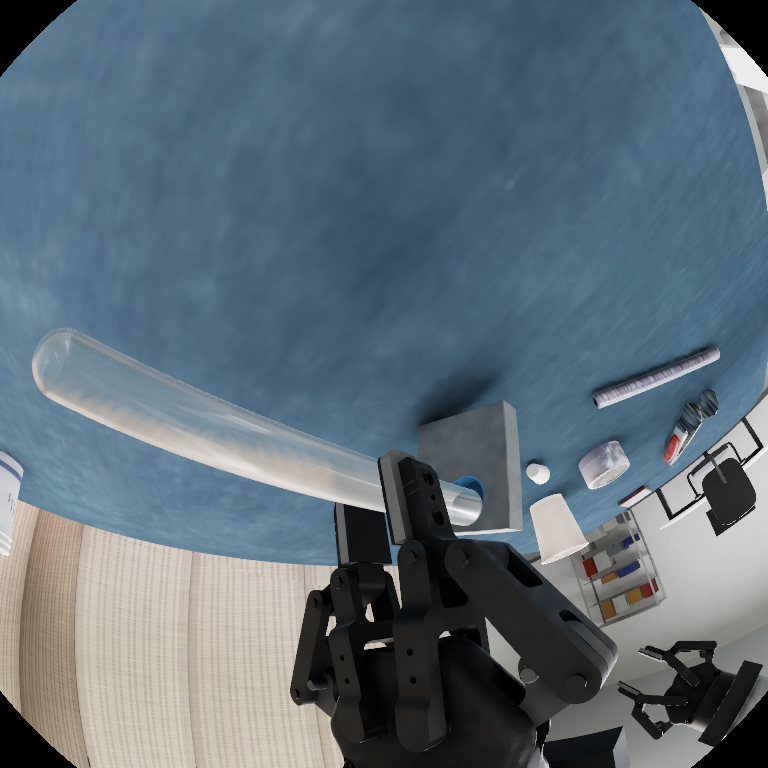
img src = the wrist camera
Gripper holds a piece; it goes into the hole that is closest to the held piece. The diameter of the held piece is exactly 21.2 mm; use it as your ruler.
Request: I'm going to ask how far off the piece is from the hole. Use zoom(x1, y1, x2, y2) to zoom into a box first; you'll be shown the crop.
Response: zoom(430, 450, 550, 570)
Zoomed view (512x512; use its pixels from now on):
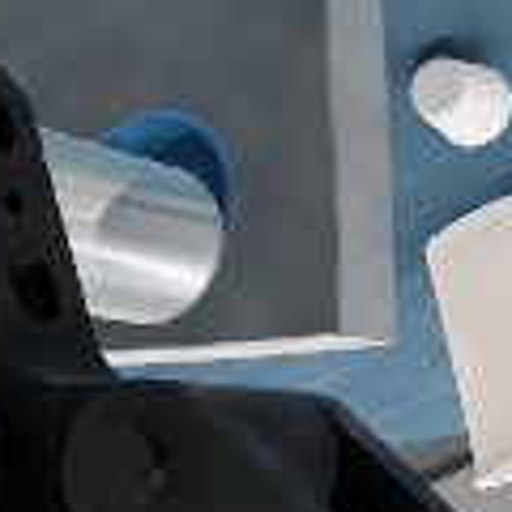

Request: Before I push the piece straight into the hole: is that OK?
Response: No. Shift the piece 5.6 mm up in the image and 8.5 mm farther from the camera. Then push it straight in.
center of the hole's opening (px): (150, 201)
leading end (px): (154, 245)
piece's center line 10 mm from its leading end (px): (112, 235)
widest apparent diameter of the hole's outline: 175 px
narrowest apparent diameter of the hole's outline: 143 px
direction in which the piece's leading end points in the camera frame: [0.71, 0.39, 0.58]
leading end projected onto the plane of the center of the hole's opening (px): (189, 252)
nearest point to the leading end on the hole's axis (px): (115, 192)
